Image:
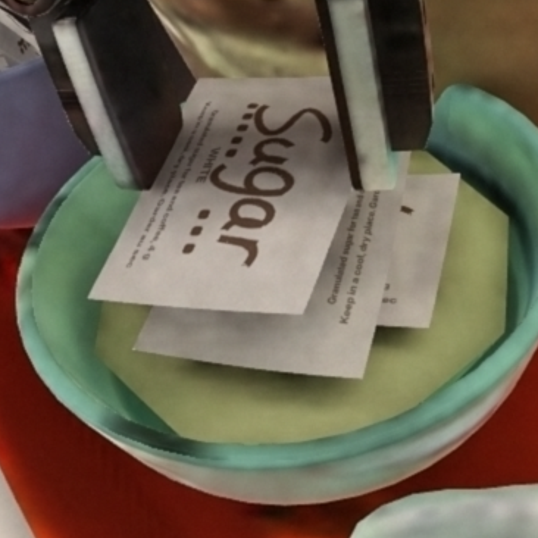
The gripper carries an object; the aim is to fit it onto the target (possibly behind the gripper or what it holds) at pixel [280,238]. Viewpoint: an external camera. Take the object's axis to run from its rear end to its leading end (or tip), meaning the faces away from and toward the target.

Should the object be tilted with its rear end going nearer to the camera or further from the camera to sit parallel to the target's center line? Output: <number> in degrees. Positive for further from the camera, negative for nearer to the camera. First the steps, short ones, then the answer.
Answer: Leading end at (252, 173)
10 mm back along its center line: (239, 125)
If it were straight, that would be at (239, 125)
The difference has a component of 0.2 px further from the camera
At about 3.13 px/mm, that's 0.2 / 3.13 = 0.1 mm
Its rear end leans asin(0.1 / 10) = 1° that way, so its leading end points nearer to the camera
So: -1
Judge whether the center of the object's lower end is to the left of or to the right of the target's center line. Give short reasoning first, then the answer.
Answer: Leading end at (252, 173), target at (280, 238)
Gap along the axis ≈ 17.8 mm
Pushed straight on, it lands at (271, 246)
Its miss has a component of 10.2 px to the left
Scale that way ≈ 5.29 px/mm
Offset = 10.2 / 5.29 = 1.9 mm
So: Left
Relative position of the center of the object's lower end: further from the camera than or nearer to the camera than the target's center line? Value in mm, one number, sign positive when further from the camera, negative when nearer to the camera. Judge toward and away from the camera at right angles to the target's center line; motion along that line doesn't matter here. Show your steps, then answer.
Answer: Leading end at (252, 173), target at (280, 238)
Gap along the axis ≈ 17.8 mm
Pushed straight on, it lands at (271, 246)
Its miss has a component of 6.1 px nearer to the camera
Scale that way ≈ 3.46 px/mm
Offset = 6.1 / 3.46 = 1.8 mm
So: -1.8
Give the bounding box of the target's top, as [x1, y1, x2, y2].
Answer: [161, 161, 377, 338]
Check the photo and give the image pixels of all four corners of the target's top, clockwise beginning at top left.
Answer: (237, 164), (377, 161), (339, 338), (161, 324)
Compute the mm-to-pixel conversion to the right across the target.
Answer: 5.3
